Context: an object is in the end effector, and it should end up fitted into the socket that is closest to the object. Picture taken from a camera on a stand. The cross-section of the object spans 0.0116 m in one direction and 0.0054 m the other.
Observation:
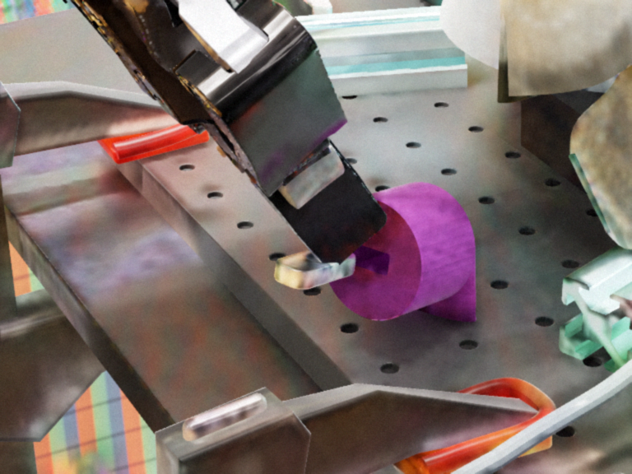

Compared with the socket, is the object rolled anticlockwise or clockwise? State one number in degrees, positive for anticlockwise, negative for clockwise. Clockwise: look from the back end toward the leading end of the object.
-2
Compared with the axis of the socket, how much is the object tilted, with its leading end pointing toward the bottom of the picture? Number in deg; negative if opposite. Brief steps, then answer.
Leading end at (344, 258)
20 mm back along its center line: (298, 272)
If it were straight, that would be at (299, 272)
The difference has a component of 0.5 px toward the top of the picture
At about 3.72 px/mm, that's 0.5 / 3.72 = 0.1 mm
Its back end leans asin(0.1 / 20) = 0° that way
So: 0
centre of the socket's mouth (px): (370, 259)
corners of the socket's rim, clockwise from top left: (353, 242), (390, 254), (387, 276), (351, 264)
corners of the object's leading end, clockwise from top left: (331, 243), (359, 254), (357, 272), (329, 261)
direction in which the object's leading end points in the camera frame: [0.62, -0.18, 0.76]
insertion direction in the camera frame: [0.61, -0.18, 0.77]
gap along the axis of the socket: 11.8 mm
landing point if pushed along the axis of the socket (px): (369, 250)
